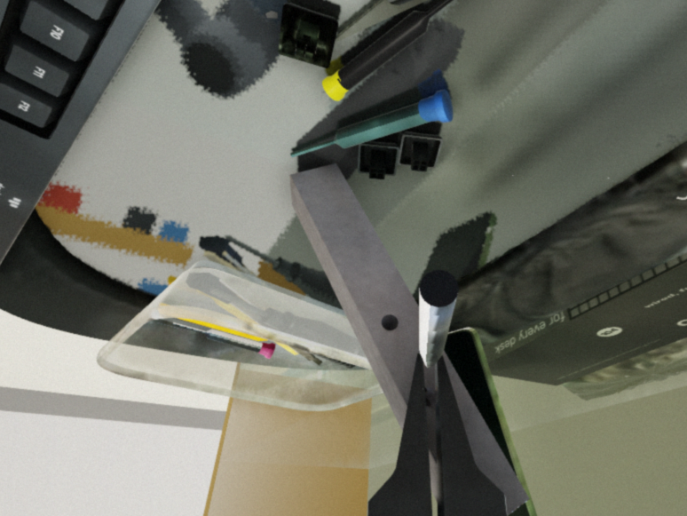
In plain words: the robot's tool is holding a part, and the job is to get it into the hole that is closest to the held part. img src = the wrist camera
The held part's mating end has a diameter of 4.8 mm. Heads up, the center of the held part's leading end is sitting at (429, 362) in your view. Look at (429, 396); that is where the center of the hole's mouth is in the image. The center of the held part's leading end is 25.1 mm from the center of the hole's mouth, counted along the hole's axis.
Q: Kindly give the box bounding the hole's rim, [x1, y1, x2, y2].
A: [420, 387, 438, 406]

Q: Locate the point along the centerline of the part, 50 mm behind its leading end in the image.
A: (436, 312)

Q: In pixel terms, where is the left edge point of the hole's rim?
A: (420, 396)

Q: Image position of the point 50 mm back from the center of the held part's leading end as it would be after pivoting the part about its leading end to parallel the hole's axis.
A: (483, 274)

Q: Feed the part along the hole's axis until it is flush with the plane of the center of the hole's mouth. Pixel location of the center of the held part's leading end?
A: (414, 388)

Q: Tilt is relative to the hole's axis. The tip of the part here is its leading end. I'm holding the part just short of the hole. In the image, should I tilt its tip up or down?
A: Down

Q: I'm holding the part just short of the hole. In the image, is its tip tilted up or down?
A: Up

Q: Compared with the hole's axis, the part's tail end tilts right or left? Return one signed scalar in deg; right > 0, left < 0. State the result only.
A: -10

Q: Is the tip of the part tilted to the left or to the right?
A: The tip is tilted to the right.

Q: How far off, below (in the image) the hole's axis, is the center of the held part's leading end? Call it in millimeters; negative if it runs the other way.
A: -2.5

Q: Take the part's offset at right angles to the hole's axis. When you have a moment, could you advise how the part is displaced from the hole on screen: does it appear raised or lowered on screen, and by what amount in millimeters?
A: Raised, 2.5 mm
